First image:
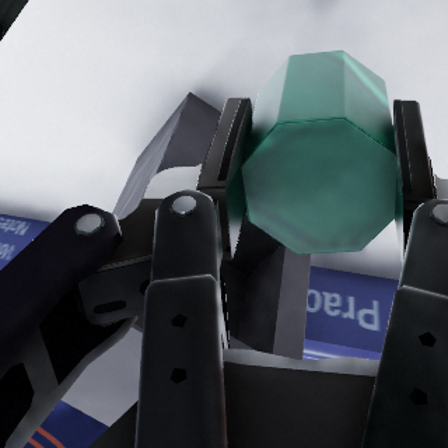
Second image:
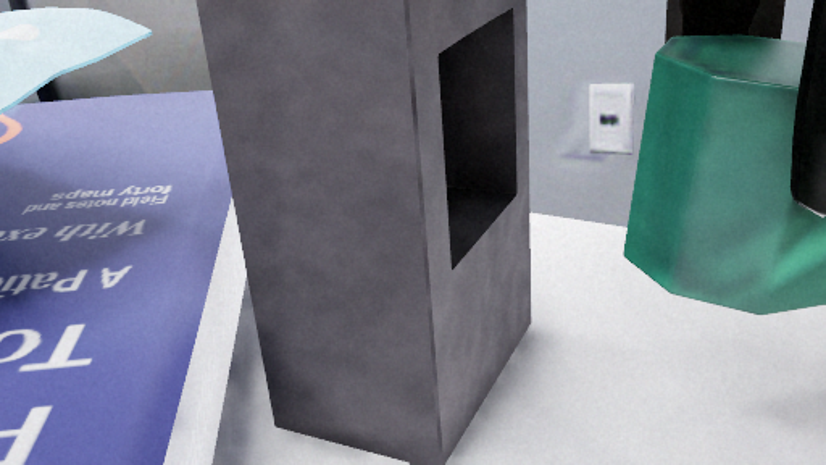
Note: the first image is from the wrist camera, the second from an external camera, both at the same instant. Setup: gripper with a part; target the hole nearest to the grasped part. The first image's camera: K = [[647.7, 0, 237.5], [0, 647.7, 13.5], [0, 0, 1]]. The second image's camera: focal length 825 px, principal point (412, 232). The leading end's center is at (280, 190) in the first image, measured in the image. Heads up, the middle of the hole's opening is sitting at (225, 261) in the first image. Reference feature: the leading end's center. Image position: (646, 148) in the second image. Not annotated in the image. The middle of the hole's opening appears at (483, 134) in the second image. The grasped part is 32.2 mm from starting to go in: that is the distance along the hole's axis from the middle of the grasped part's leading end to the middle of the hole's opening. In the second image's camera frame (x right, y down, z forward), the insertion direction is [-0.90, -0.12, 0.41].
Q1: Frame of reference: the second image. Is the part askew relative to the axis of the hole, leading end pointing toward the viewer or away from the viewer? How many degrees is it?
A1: 1 degree toward
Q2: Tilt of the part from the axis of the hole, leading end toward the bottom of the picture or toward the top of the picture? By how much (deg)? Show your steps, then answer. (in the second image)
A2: Leading end at (646, 148)
20 mm back along its center line: (756, 167)
If it were straight, that would be at (757, 157)
The difference has a component of 10.5 px toward the bottom of the picture
At about 5.52 px/mm, that's 10.5 / 5.52 = 1.9 mm
Its tail end leans asin(1.9 / 20) = 5° that way, so its leading end points toward the top of the picture
Final answer: 5 degrees up
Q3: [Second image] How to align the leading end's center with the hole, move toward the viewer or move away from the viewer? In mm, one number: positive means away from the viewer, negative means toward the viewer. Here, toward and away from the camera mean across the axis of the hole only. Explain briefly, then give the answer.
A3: The second image: leading end at (646, 148), hole at (483, 134)
The first image: leading end at (280, 190), hole at (225, 261)
Let g be the gap along the axis, d the offset away from the second image's camera, and s the offset downward in the second image
s ≈ 0.2 mm
In the second image it looks 31.3 mm out along the axis: 0.94 g + 0.35 d = 31.3
In the first image it looks -3.2 mm across the axis (down is positive): -1.0 d - 0.07 s = -3.2
Solving: g = 32.1 mm, d = 3.2 mm
Final answer: -3.2
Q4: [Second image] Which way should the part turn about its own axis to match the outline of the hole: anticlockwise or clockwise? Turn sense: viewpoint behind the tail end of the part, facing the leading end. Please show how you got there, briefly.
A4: Across its leading end, its midline runs from (630, 242) to (663, 43)
Matched to the hole, that would run from (631, 240) to (662, 44)
So it's rolled about 3° clockwise
Final answer: Anticlockwise
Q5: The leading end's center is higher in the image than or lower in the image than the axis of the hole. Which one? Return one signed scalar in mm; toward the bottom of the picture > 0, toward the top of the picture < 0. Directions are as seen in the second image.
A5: +0.2
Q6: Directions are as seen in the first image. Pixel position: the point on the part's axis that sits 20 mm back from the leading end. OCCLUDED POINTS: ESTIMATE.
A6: (325, 142)
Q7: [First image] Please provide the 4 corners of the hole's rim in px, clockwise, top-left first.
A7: (186, 177), (286, 240), (271, 360), (148, 286)
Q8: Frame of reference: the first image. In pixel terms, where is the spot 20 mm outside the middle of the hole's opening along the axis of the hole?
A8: (263, 223)
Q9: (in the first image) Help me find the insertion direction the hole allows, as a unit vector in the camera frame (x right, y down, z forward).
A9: [-0.55, 0.70, 0.45]
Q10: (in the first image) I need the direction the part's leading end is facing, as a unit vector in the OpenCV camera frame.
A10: [-0.57, 0.73, 0.36]
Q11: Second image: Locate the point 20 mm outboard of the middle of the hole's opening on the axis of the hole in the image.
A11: (579, 142)
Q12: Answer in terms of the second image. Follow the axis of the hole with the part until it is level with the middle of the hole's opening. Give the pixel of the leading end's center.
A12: (488, 135)
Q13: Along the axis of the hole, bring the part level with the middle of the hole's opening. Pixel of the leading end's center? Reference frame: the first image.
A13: (218, 252)
